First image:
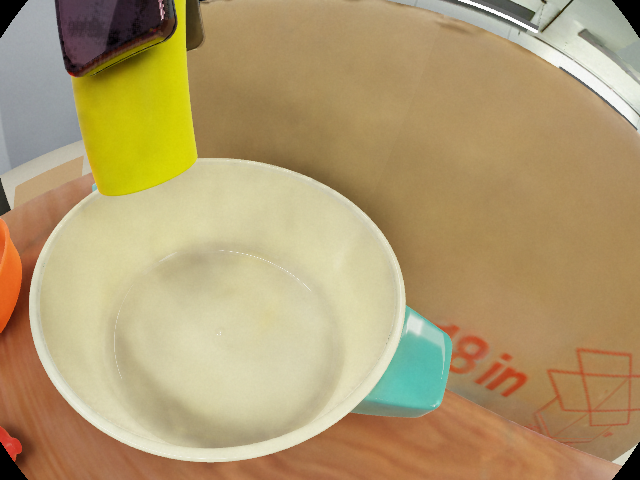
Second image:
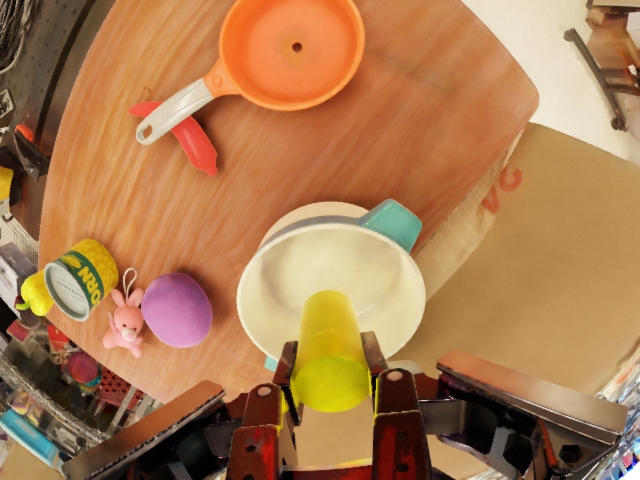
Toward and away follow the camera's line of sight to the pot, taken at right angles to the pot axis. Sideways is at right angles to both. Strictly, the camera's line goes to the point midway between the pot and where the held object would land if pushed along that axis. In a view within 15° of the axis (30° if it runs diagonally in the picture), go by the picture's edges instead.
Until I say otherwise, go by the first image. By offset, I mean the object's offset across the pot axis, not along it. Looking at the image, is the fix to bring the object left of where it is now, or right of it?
The fix is to bring it right.

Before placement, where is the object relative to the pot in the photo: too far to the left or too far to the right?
It's too far to the left.

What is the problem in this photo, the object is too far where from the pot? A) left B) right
A

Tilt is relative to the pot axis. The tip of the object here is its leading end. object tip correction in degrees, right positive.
-10

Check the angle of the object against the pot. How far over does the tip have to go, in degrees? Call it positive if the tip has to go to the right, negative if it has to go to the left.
-10°
